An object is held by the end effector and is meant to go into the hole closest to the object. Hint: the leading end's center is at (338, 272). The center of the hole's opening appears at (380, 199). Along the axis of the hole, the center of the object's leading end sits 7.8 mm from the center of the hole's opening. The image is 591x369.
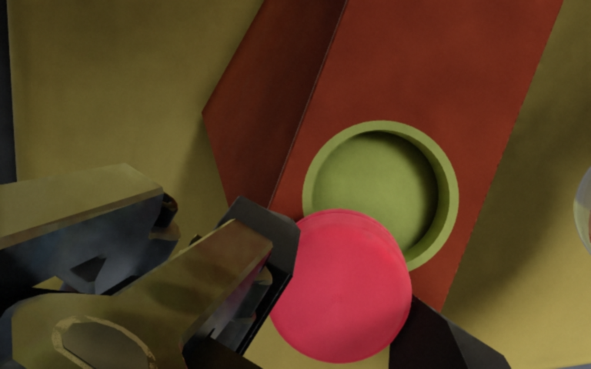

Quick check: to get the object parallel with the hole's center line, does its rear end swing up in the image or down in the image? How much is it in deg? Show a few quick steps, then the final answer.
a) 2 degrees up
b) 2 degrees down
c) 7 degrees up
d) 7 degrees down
Leading end at (338, 272)
10 mm back along its center line: (337, 286)
If it were straight, that would be at (342, 280)
The difference has a component of 5.4 px down in the image
At about 4.36 px/mm, that's 5.4 / 4.36 = 1.2 mm
Its rear end leans asin(1.2 / 10) = 7° that way, so its leading end points up in the image
So: c

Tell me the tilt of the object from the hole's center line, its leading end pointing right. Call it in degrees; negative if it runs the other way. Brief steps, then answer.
Leading end at (338, 272)
10 mm back along its center line: (337, 286)
If it were straight, that would be at (342, 280)
The difference has a component of 4.6 px left
At about 4.41 px/mm, that's 4.6 / 4.41 = 1.0 mm
Its rear end leans asin(1.0 / 10) = 6° that way, so its leading end points right
So: 6

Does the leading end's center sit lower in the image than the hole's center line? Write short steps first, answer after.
Leading end at (338, 272), hole at (380, 199)
Gap along the axis ≈ 7.8 mm
Pushed straight in, it lands at (335, 265)
Its miss has a component of 66.3 px down in the image
Scale that way ≈ 3.9 px/mm
Offset = 66.3 / 3.9 = 17.0 mm
So: Yes

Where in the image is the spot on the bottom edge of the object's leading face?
(337, 333)

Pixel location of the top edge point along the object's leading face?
(338, 208)

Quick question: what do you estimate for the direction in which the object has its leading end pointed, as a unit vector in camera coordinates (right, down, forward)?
[0.07, -0.18, 0.98]

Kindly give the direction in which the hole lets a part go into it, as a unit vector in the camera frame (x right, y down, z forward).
[-0.03, -0.06, 1.00]

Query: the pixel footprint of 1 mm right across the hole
3.9

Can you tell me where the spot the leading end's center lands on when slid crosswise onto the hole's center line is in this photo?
(386, 202)

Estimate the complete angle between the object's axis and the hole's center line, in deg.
9 degrees
